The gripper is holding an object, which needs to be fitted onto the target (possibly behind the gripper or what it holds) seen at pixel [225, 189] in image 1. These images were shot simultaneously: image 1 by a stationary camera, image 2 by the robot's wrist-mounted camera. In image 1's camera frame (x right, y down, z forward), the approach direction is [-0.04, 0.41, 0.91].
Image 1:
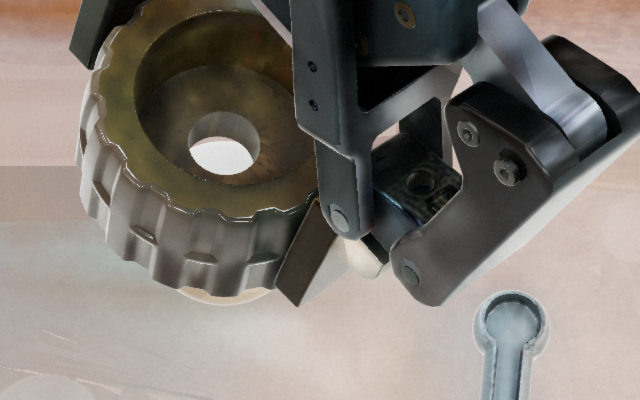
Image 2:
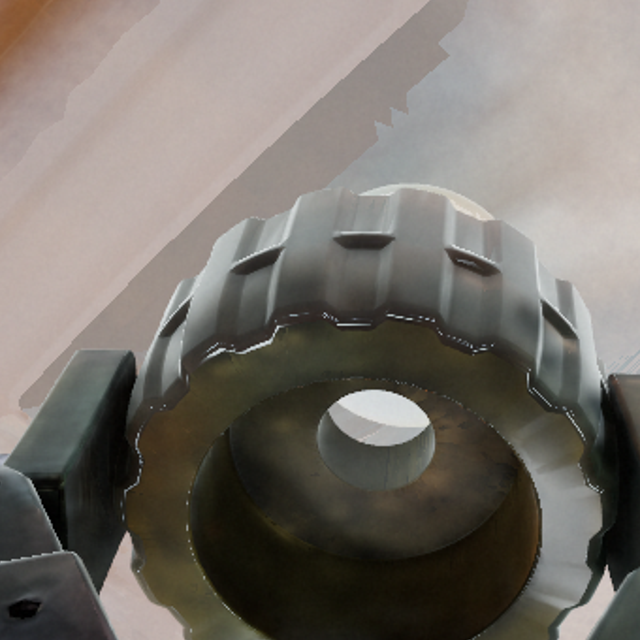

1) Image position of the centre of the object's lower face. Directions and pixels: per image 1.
[218, 169]

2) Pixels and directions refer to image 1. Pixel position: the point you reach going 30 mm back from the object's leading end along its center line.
[233, 100]

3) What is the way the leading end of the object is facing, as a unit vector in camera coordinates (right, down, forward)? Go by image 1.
[-0.13, 0.46, 0.88]

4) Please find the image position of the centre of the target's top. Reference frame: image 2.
[403, 374]

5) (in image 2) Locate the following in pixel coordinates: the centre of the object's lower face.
[381, 395]

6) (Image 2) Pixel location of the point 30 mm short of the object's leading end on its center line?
[366, 523]

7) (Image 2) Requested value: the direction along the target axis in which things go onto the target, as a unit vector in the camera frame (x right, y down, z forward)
[0.02, -0.61, 0.80]

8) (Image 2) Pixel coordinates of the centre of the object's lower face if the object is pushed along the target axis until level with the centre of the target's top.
[384, 371]

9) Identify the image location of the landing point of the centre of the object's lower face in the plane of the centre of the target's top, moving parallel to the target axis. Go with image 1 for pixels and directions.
[218, 180]

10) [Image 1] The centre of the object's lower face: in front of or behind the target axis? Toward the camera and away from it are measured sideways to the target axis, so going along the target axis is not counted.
behind

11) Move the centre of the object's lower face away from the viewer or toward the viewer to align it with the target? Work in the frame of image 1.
toward

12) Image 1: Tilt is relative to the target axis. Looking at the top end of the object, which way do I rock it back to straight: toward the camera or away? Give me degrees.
Toward the camera, 3°

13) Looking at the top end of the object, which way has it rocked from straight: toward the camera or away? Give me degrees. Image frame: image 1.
Away from the camera, 3°

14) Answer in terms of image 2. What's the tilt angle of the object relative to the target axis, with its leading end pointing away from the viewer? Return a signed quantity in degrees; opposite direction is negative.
6
